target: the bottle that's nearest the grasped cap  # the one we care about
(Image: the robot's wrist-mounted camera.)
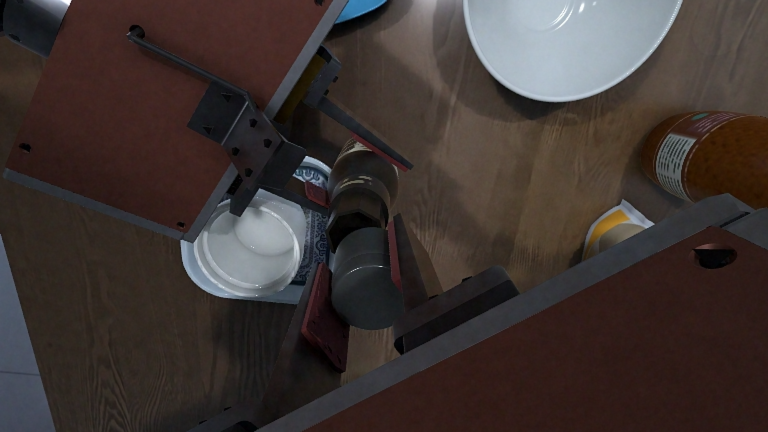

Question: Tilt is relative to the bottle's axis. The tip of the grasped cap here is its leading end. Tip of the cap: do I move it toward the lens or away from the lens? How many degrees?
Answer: Away from the lens, 3°
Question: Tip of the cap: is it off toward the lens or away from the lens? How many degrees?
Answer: Toward the lens, 3°
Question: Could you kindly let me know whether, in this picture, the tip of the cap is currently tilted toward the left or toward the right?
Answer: The tip is tilted toward the left.
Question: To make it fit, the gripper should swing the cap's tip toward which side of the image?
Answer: Right
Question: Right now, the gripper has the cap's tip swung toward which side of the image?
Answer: Left
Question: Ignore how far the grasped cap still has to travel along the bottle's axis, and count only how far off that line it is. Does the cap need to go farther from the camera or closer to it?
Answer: Closer to the camera, by 7.4 mm.
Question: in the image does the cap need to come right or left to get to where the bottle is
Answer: left
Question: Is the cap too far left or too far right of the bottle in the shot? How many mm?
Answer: Right, 8.1 mm
